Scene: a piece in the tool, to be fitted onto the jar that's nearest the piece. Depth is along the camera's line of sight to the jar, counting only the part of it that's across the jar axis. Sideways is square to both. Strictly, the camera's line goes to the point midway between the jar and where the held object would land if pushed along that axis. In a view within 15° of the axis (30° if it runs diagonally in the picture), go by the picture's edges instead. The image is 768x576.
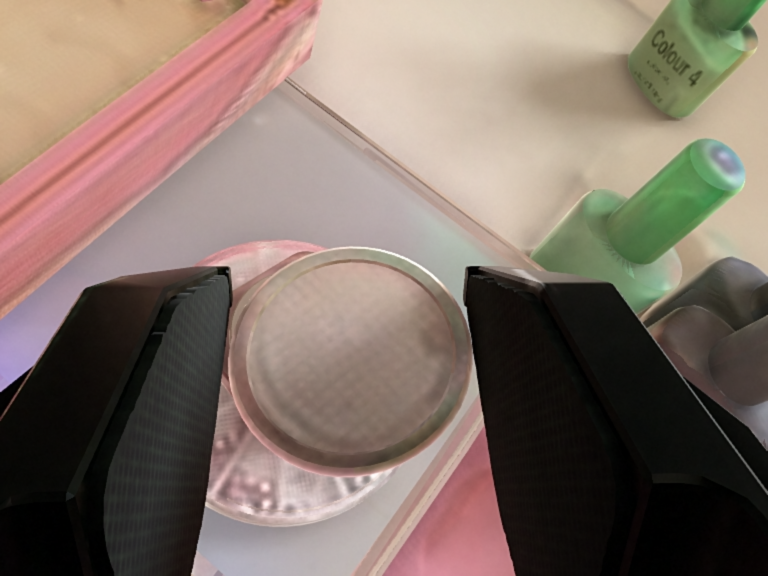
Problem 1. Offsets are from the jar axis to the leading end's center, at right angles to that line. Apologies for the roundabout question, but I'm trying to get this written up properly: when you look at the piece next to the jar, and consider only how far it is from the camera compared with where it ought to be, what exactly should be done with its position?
Move it farther from the camera
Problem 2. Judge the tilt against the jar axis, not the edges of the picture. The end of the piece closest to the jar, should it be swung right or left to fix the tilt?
It should be swung left.
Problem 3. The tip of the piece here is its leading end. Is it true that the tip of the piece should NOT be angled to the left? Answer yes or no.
no
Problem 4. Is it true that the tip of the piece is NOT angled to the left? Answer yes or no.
yes
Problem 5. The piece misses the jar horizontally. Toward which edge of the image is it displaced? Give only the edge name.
right
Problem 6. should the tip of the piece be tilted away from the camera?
no
